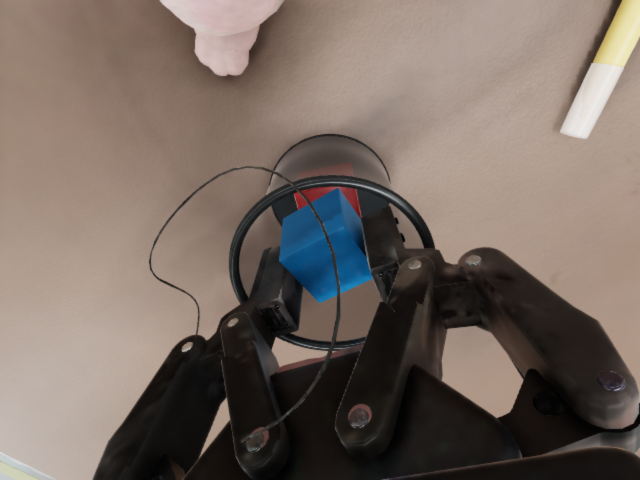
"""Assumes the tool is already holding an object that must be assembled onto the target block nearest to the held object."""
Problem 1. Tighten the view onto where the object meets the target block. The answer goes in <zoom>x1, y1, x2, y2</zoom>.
<zoom>240, 150, 400, 310</zoom>
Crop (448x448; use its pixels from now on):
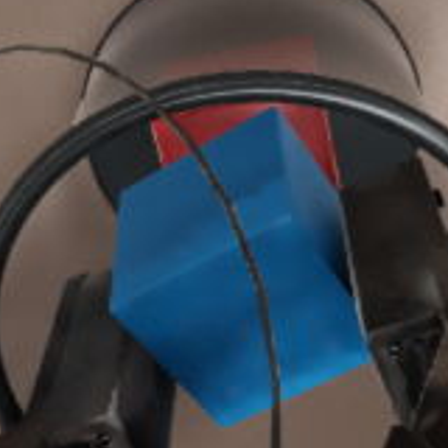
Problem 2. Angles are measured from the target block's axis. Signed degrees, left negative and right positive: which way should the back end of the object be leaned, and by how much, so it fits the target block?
-3°
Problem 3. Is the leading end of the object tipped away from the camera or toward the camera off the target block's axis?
toward
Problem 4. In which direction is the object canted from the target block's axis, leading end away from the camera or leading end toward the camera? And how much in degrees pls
toward, 8°
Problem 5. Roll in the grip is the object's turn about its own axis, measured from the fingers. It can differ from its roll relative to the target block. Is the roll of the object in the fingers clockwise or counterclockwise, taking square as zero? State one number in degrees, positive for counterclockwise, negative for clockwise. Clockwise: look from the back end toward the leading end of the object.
11
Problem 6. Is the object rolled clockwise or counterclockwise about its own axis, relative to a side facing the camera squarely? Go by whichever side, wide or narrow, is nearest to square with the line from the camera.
counterclockwise
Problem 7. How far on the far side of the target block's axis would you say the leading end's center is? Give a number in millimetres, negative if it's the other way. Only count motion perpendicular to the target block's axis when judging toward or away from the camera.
0
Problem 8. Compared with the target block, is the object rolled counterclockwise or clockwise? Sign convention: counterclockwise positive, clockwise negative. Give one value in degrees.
20
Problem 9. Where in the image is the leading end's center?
(244, 211)
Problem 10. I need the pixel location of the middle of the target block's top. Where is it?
(251, 179)
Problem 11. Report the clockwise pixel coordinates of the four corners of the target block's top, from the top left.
(148, 119), (320, 83), (349, 236), (190, 267)
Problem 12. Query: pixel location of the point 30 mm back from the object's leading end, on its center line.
(252, 313)
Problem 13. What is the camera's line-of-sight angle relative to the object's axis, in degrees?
35°
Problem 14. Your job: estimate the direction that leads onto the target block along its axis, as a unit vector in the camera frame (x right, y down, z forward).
[0.02, -0.49, 0.87]
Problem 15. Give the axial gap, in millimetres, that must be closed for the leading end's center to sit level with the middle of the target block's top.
15 mm
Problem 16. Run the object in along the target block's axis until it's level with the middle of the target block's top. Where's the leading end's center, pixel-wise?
(244, 178)
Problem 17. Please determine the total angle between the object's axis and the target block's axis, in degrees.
9°
